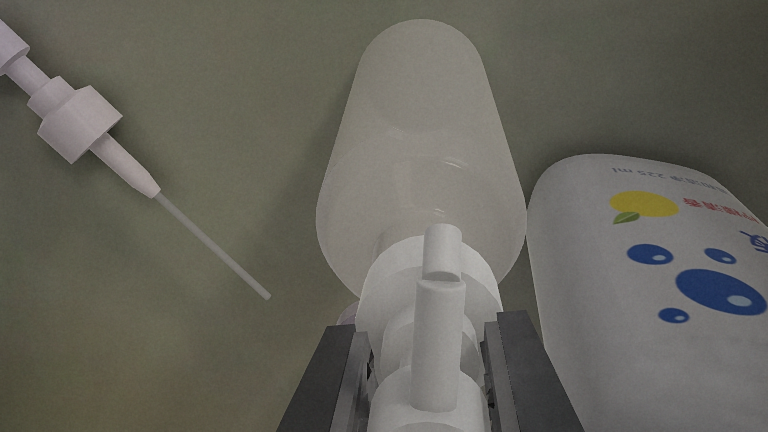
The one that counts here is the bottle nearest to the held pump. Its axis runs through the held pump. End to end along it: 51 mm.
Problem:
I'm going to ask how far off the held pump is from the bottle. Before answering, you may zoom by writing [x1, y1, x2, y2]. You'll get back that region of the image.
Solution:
[200, 72, 560, 432]
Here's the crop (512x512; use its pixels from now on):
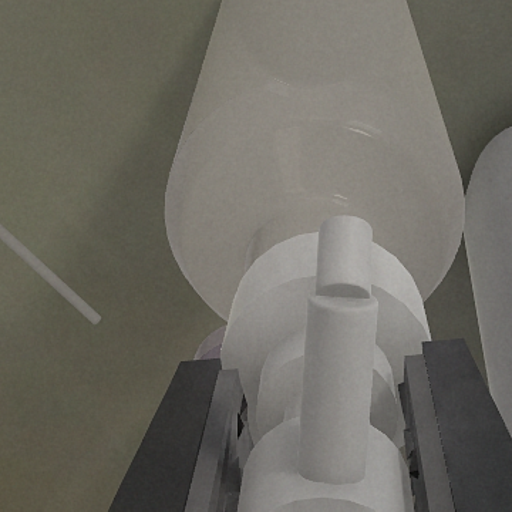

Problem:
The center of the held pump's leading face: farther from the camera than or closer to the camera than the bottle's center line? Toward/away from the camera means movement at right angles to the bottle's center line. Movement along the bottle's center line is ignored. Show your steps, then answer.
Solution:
Leading end at (327, 321), bottle at (313, 262)
Gap along the axis ≈ 12.1 mm
Pushed straight on, it lands at (326, 272)
Its miss has a component of 10.2 px farther from the camera
Scale that way ≈ 6.08 px/mm
Offset = 10.2 / 6.08 = 1.7 mm
Answer: Farther

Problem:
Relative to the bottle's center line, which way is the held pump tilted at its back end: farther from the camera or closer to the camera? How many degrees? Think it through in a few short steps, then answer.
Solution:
If it were straight, the held pump would be seen about 35° from end-on
It's seen about 22° from end-on
Its back end leans 35 - 22 = 13° closer to the camera, so its leading end points farther from the camera
Answer: Closer, 13 degrees
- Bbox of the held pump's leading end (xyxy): [231, 228, 424, 409]
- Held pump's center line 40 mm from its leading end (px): (328, 490)
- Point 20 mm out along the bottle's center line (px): (313, 347)
